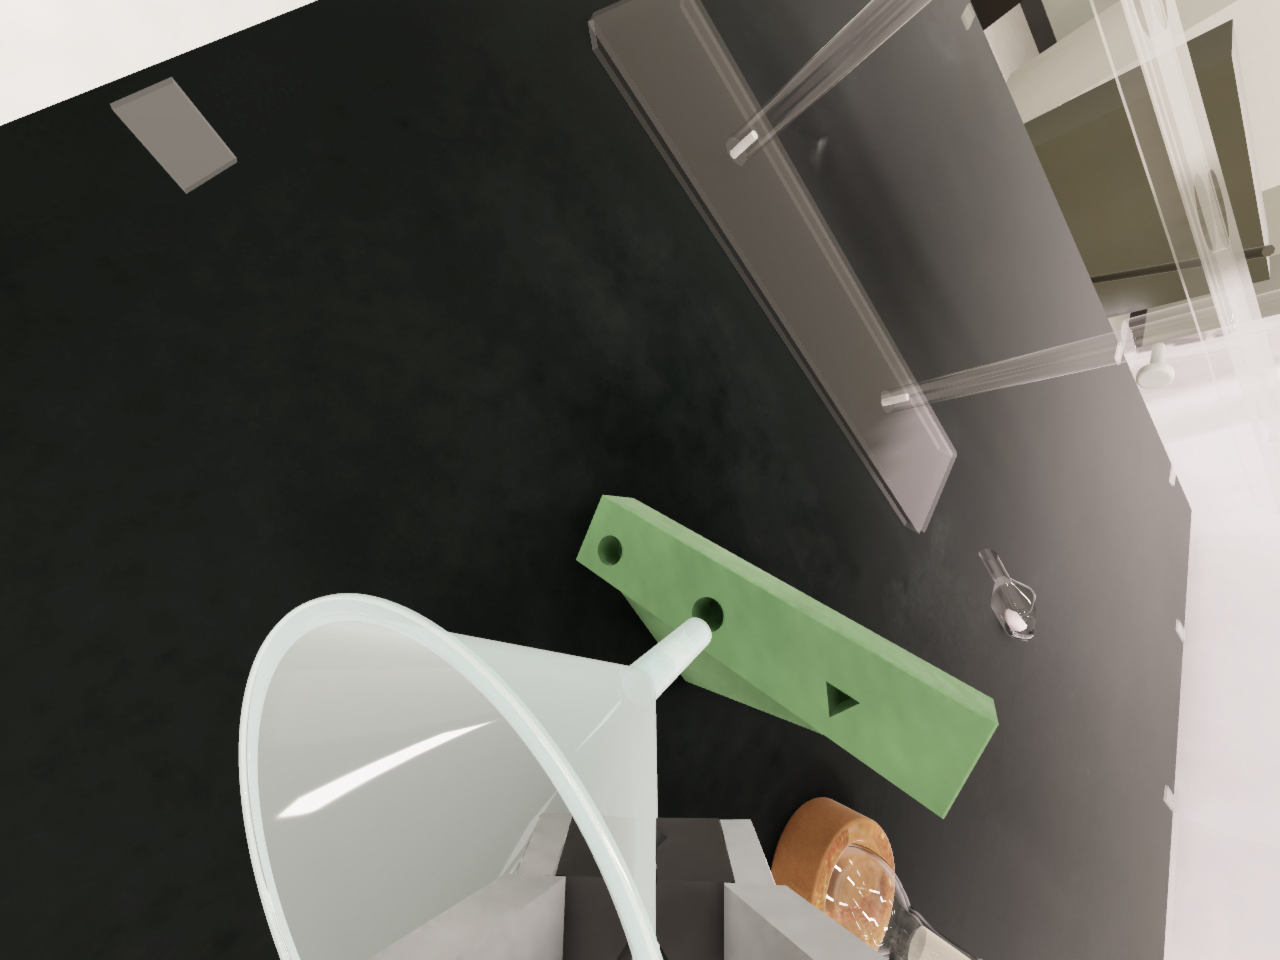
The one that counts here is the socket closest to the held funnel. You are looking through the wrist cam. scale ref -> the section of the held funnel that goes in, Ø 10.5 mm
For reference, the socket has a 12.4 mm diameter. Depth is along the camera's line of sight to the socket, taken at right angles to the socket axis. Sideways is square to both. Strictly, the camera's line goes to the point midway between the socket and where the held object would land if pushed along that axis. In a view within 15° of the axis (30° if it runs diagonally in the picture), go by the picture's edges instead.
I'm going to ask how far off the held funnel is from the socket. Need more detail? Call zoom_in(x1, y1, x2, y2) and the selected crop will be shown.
zoom_in(630, 510, 780, 660)
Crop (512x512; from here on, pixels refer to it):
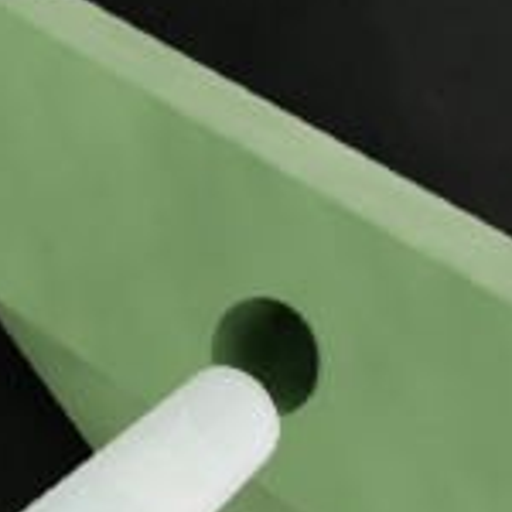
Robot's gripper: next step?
Tilt the held funnel's back end 11° toward the top of the picture, pivoting on its leading end. Move the held funnel 4.4 mm toward the top of the picture and 1.2 mm to the far side. Then push it straight in.
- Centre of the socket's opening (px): (264, 357)
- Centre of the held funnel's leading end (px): (229, 417)
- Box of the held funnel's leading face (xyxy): [181, 366, 278, 469]
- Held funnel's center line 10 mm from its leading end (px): (186, 457)
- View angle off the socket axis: 27°
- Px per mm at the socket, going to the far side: 8.5
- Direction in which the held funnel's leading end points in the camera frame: [0.50, -0.09, 0.86]
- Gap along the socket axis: 14.1 mm
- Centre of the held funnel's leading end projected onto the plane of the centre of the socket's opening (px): (289, 395)
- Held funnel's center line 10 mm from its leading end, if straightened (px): (181, 436)
